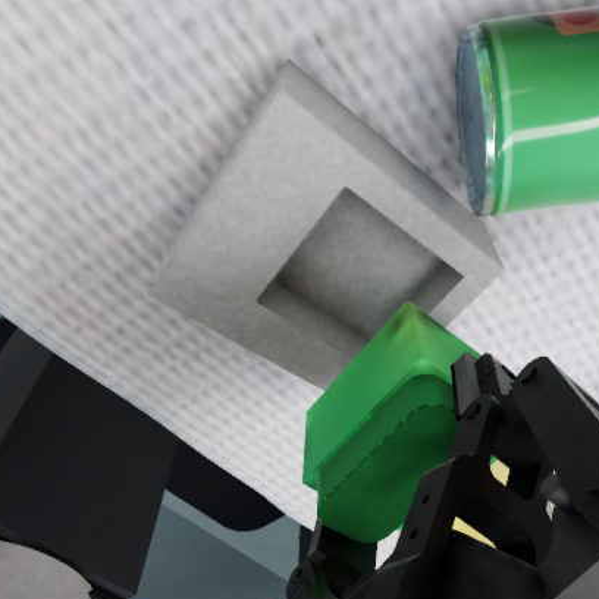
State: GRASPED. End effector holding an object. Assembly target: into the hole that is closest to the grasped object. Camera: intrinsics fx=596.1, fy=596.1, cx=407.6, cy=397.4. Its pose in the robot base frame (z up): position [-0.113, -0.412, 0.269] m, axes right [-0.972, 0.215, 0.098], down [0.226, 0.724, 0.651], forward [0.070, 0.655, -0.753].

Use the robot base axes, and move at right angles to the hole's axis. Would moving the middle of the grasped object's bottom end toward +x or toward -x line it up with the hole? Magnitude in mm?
13.0 mm +x
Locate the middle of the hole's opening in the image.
(360, 289)
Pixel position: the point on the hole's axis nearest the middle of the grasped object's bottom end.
(365, 352)
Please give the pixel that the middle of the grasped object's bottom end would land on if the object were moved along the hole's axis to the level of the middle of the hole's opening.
(404, 335)
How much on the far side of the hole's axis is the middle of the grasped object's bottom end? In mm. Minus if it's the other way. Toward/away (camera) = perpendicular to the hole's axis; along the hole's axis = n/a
26.3
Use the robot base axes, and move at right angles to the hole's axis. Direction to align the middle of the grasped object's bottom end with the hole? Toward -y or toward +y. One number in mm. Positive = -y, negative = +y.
28.4
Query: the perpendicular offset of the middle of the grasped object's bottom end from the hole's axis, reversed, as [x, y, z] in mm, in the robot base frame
[13.0, -28.4, 0.0]
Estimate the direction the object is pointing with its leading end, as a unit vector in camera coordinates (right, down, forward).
[-0.11, -0.57, 0.82]
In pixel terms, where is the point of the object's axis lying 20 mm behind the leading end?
(421, 431)
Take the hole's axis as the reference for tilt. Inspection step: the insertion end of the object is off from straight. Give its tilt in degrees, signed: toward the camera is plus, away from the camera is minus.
-6°
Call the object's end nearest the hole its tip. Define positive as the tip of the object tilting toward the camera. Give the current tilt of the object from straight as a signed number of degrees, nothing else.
-6
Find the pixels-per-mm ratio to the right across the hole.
2.4
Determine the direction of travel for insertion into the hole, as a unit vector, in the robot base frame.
[0.00, 0.00, -1.00]
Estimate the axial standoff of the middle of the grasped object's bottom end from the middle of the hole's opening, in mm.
45.1
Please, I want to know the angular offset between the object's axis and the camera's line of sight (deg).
36
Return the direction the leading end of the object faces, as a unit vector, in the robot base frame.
[0.03, 0.10, -0.99]
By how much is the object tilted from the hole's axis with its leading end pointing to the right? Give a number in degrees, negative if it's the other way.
-1
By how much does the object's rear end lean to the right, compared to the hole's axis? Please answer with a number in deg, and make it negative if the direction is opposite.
1
